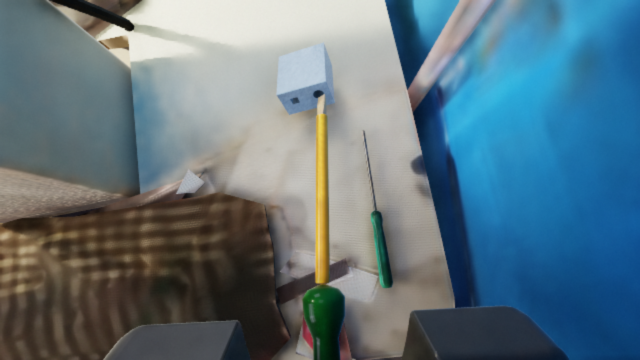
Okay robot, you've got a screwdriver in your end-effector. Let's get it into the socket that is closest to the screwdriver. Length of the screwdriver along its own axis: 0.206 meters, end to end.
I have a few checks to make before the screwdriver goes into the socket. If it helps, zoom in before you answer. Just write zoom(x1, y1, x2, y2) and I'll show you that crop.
zoom(280, 40, 380, 140)
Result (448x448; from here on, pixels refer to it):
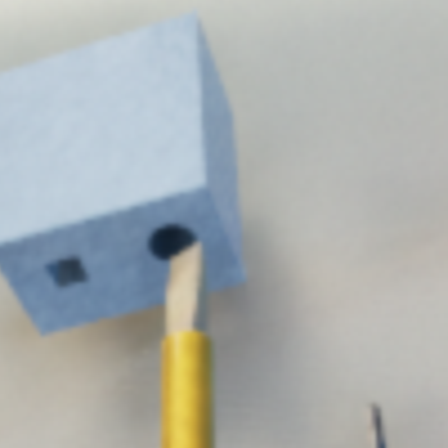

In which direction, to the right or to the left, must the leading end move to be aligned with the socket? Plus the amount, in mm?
Left, 1.9 mm

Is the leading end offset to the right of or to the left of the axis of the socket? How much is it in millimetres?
Right, 1.9 mm

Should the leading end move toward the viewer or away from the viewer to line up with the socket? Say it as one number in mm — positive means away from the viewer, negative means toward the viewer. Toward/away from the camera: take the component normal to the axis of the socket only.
3.2

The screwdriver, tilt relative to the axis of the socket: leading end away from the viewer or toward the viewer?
Toward

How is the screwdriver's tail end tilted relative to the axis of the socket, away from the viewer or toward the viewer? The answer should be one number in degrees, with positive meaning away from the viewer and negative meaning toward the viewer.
9

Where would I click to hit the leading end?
(186, 251)

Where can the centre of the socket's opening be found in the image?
(173, 243)

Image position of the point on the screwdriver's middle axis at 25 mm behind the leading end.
(193, 403)

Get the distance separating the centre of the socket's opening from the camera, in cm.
19.8 cm

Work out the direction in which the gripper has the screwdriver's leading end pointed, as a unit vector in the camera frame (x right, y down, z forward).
[-0.03, -0.94, 0.33]

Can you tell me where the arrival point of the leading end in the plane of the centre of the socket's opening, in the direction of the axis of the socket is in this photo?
(185, 226)

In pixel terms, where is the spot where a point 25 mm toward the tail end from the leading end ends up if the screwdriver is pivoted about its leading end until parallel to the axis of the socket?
(192, 386)
